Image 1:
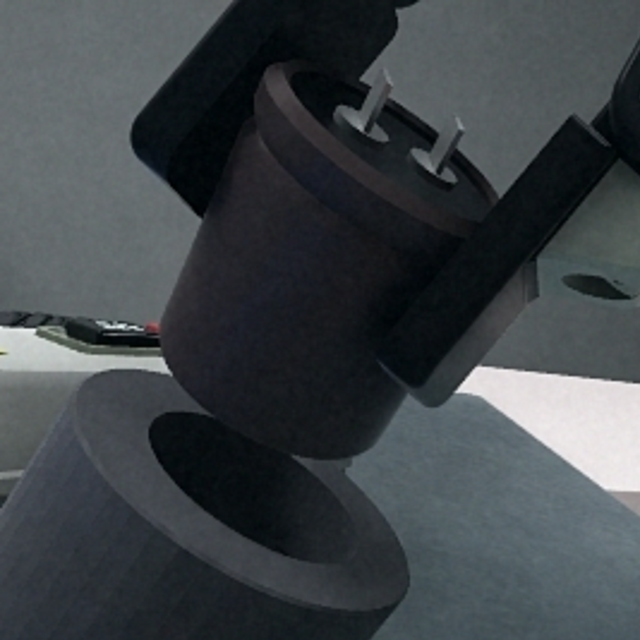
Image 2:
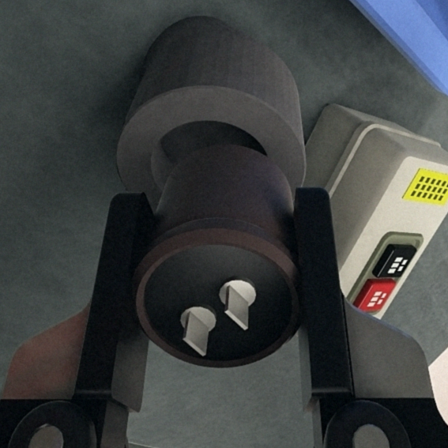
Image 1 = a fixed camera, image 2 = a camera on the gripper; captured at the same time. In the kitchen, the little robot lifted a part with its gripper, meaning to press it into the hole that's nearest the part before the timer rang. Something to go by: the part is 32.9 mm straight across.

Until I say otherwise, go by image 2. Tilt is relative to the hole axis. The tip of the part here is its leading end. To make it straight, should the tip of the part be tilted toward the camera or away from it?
The tip should be tilted 13° toward the camera.
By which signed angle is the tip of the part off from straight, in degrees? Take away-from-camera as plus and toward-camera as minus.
+13°
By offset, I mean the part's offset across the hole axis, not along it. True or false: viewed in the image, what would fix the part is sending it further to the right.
False
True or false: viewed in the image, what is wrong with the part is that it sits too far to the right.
True
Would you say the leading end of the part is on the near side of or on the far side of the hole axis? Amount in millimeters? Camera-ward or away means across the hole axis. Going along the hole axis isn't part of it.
near side, 3 mm
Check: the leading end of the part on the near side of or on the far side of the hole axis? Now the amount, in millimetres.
near side, 3 mm
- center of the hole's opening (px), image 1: (261,486)
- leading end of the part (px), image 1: (275,383)
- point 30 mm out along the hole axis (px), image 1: (371,331)
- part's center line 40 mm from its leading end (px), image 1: (404,136)
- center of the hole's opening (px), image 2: (210,170)
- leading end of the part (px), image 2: (227,200)
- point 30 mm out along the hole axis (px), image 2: (199,250)
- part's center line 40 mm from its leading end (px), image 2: (217,312)
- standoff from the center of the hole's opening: 15 mm
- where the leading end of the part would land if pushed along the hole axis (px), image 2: (231,163)
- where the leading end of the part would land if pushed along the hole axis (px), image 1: (221,462)
